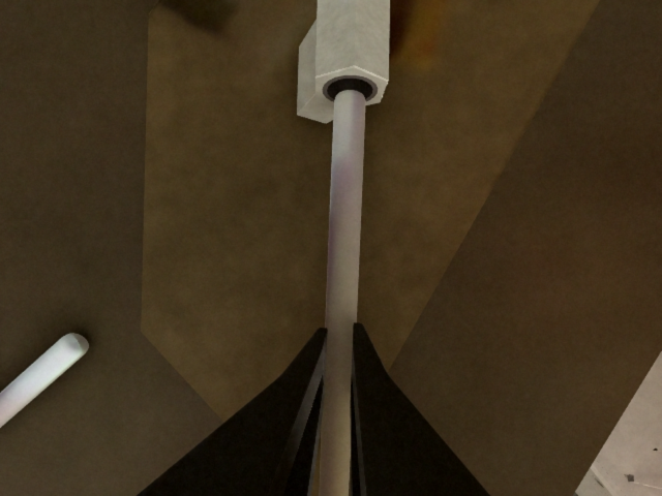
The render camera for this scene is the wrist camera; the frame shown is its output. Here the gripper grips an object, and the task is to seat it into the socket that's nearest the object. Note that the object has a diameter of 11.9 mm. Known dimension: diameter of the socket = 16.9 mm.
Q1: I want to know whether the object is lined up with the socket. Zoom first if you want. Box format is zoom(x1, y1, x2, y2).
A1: zoom(230, 30, 420, 220)
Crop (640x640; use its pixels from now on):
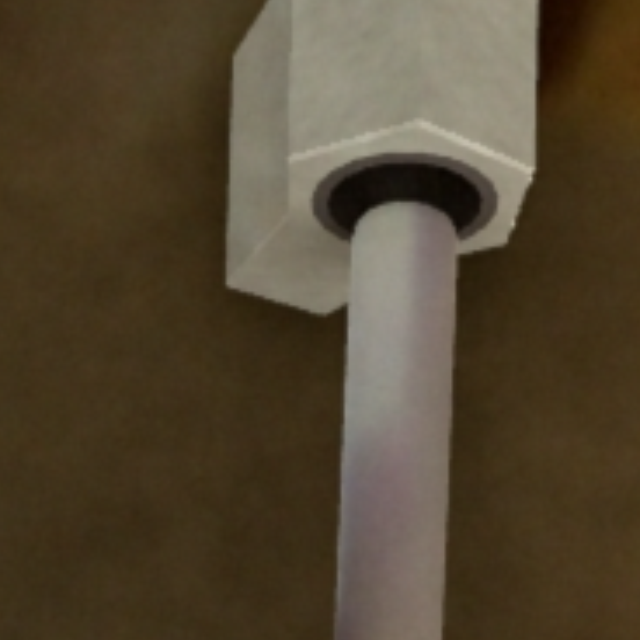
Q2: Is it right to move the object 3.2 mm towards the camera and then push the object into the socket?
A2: Not yet. Tilt the object's rear end 5° away from the camera, pivoting on its leading end. Then make that move, and slide it straight in.
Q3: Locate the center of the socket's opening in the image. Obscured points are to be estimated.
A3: (404, 206)
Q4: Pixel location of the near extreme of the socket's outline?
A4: (405, 161)
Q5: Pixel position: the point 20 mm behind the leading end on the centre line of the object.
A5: (398, 392)
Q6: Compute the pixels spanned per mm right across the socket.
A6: 9.1
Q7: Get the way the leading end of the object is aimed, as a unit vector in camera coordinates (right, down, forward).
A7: [0.05, -0.99, 0.14]
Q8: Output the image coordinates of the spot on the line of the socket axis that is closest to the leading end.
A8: (404, 210)
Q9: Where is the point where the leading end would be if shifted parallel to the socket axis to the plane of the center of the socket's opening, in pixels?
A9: (405, 221)
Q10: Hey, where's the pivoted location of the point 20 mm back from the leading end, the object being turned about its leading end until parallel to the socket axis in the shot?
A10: (401, 398)
